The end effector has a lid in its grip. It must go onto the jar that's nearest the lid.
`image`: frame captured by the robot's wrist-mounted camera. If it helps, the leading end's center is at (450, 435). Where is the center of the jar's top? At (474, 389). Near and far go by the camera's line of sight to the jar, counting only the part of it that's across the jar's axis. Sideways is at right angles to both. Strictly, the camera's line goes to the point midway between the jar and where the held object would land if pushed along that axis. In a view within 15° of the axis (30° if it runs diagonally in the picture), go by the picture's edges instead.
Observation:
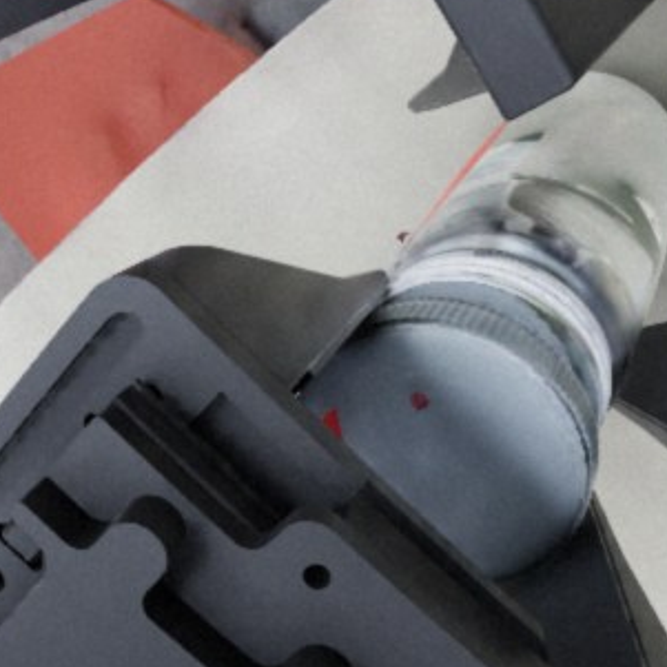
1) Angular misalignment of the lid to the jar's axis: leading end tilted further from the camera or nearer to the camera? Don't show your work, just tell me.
Further
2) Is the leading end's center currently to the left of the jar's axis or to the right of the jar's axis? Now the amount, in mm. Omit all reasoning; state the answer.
0 mm
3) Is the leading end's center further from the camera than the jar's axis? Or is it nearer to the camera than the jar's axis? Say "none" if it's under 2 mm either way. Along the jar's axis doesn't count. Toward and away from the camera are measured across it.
Further
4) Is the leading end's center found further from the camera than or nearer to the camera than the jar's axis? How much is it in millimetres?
Further, 6 mm
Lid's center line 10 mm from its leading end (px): (434, 465)
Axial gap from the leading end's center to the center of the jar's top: 7 mm
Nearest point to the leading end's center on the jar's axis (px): (463, 412)
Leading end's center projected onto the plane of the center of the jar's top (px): (462, 412)
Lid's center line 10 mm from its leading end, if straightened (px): (431, 472)
